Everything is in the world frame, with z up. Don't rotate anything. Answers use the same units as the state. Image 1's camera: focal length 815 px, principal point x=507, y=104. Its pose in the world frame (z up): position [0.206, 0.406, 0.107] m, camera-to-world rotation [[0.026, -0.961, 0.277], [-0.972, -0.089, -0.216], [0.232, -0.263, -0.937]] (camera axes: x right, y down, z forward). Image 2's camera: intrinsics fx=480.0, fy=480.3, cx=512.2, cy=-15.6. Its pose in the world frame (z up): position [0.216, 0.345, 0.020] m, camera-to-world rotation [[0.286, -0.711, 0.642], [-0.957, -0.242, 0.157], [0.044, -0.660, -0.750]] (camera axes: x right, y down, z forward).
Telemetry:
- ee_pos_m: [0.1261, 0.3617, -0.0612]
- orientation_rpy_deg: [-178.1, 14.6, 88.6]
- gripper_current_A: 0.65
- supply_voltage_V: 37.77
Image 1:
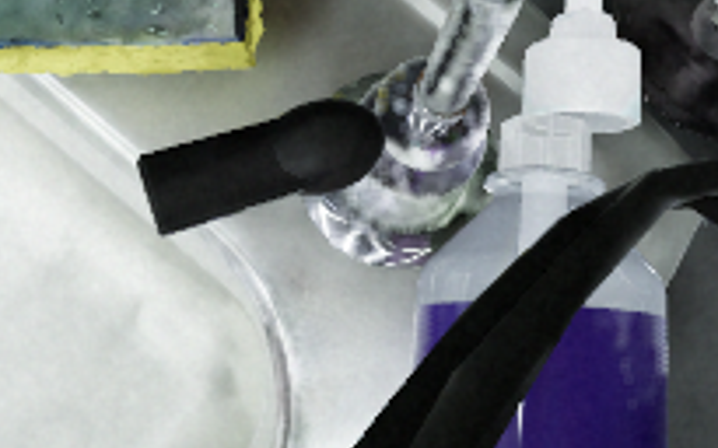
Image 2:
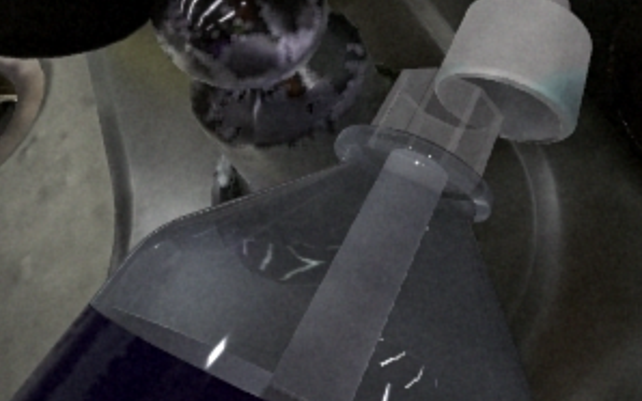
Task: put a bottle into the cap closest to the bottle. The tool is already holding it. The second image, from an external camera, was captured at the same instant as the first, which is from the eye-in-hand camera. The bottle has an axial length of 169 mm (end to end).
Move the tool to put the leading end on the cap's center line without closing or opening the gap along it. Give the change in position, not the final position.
[0.0001, -0.0082, -0.0017]
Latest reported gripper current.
0.65 A
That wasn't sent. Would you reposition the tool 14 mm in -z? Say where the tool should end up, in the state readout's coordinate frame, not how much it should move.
[0.1261, 0.3617, -0.0752]
